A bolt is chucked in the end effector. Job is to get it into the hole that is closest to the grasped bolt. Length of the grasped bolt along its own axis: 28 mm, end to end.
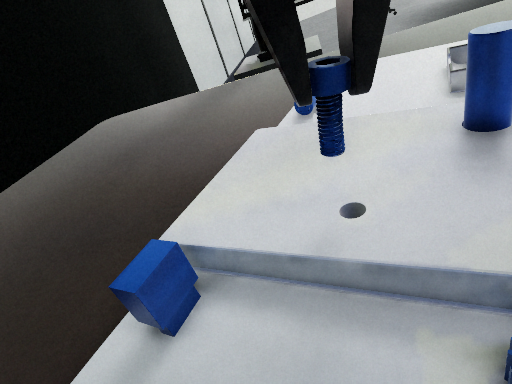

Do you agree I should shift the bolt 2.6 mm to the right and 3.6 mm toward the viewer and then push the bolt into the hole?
Not yet. Tilt the bolt's tail end 7° to the left, pivoting on its bottom. Then make that move, and slide it straight in.
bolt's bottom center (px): [332, 152]
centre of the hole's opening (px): [352, 210]
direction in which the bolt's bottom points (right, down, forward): [0.19, 0.83, 0.53]
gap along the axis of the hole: 21.6 mm
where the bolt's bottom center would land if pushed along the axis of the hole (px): [343, 205]
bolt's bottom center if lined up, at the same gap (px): [341, 155]
